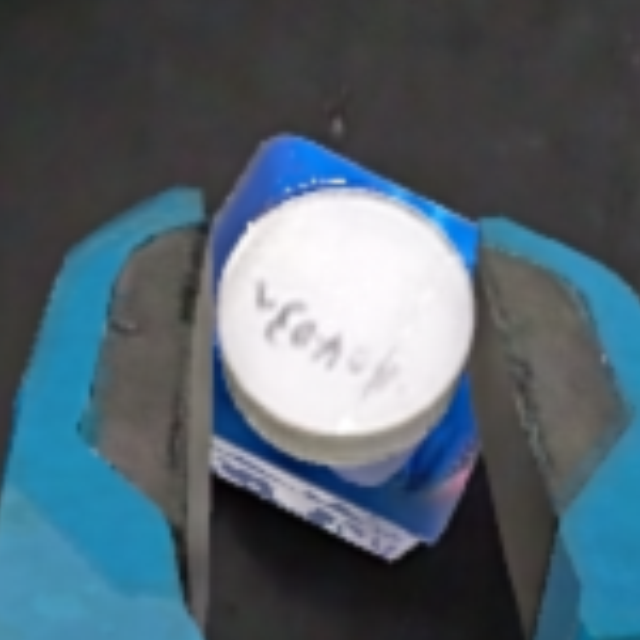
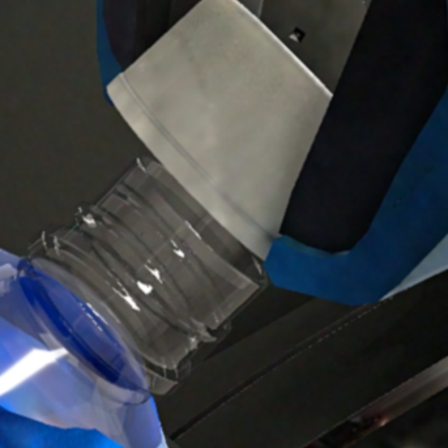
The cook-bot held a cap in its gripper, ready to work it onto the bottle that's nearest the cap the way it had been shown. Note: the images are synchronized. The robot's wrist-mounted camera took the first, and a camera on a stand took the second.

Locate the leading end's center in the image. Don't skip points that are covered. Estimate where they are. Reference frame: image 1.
(343, 345)

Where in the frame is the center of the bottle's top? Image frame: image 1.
(332, 264)

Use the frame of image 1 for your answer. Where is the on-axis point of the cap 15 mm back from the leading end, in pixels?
(344, 323)

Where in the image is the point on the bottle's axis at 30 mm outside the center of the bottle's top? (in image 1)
(333, 211)

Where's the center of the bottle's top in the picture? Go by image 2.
(204, 216)

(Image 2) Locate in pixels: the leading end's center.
(194, 176)

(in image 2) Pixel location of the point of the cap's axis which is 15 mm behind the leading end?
(262, 111)

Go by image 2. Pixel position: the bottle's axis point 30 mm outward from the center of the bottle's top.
(326, 99)

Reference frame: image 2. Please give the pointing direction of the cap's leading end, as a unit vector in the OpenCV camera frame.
[-0.71, 0.69, 0.15]

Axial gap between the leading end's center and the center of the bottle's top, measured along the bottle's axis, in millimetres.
5.8 mm

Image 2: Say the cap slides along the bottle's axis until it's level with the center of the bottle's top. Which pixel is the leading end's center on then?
(170, 200)

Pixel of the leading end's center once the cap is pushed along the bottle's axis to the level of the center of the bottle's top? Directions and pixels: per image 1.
(343, 352)

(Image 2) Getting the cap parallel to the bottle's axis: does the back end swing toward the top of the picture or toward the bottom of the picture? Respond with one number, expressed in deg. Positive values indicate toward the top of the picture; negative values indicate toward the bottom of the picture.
0

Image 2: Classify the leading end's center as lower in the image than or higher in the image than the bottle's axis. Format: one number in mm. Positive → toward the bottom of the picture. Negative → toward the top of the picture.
-6.1

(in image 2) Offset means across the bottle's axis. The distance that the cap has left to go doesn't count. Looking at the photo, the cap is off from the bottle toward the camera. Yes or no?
Yes

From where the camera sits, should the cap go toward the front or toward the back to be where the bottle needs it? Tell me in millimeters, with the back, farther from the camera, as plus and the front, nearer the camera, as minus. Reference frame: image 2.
+14.4 mm

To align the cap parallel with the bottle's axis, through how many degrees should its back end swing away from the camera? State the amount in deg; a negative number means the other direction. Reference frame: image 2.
-1

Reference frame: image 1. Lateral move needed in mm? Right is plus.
-2.0 mm

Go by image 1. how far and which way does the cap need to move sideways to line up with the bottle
2.0 mm left
